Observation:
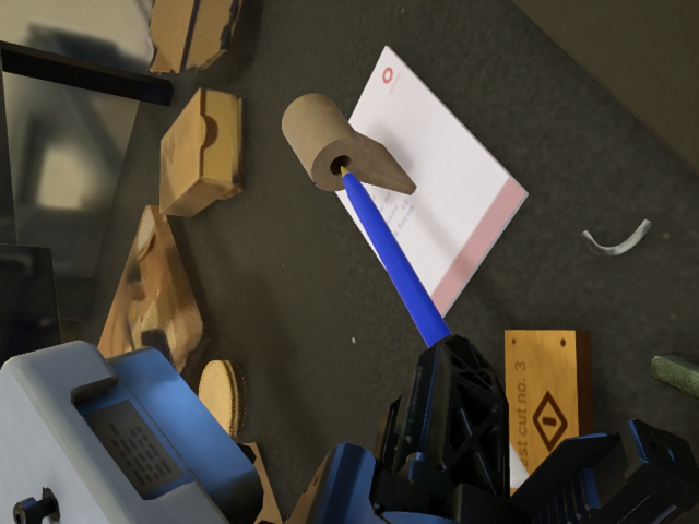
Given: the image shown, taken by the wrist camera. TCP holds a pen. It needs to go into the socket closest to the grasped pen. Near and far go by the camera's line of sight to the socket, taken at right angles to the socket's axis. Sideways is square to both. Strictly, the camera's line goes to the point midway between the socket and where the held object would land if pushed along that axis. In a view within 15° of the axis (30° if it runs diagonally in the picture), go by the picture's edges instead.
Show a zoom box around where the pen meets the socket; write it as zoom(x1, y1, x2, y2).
zoom(280, 110, 390, 220)
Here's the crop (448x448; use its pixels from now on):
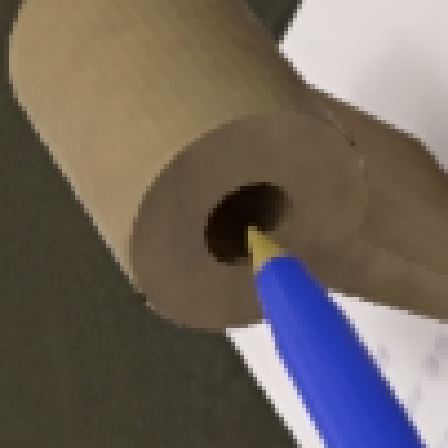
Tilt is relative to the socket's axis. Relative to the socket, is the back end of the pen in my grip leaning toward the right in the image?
No
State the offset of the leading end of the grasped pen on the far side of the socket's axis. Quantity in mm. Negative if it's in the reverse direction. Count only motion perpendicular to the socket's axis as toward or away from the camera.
+0.2
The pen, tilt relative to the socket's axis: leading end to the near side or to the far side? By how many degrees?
5 deg to the far side
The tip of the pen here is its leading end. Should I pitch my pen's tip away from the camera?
No.
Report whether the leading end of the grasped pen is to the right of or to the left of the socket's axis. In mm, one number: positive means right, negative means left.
-0.2
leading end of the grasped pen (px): (251, 230)
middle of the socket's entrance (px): (250, 224)
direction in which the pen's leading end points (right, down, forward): [-0.30, -0.63, 0.72]
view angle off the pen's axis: 36 deg
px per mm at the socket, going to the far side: 6.7
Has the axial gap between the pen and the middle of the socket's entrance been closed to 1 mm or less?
yes
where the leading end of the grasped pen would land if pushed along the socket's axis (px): (249, 226)
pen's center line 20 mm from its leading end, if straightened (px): (322, 332)
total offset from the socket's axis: 0.3 mm
